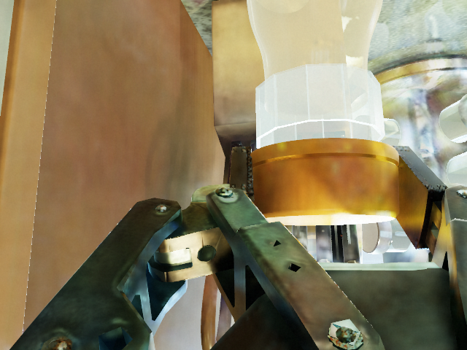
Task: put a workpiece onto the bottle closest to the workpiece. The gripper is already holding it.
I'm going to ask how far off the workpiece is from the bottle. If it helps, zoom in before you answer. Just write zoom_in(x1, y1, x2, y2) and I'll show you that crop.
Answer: zoom_in(220, 40, 460, 280)
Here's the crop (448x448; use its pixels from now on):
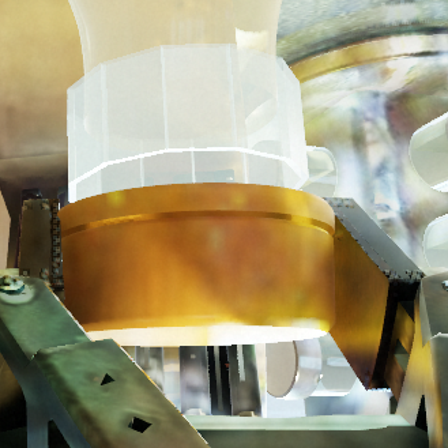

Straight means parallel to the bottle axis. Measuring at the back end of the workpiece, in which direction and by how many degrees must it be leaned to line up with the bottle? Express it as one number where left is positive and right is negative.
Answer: -2°

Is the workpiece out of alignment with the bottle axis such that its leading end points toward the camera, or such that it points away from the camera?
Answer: toward

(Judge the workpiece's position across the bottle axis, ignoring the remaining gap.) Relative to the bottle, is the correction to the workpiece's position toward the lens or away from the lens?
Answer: Away from the lens

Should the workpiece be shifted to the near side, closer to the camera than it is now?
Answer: No
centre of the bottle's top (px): [183, 191]
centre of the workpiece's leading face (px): [187, 217]
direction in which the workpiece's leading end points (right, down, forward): [0.01, -0.98, 0.19]
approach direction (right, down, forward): [-0.01, -0.97, 0.25]
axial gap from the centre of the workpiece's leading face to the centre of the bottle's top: 7 mm
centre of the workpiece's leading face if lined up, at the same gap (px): [185, 222]
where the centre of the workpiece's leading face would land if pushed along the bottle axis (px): [185, 186]
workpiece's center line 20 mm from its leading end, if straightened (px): [194, 317]
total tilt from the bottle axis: 4 degrees
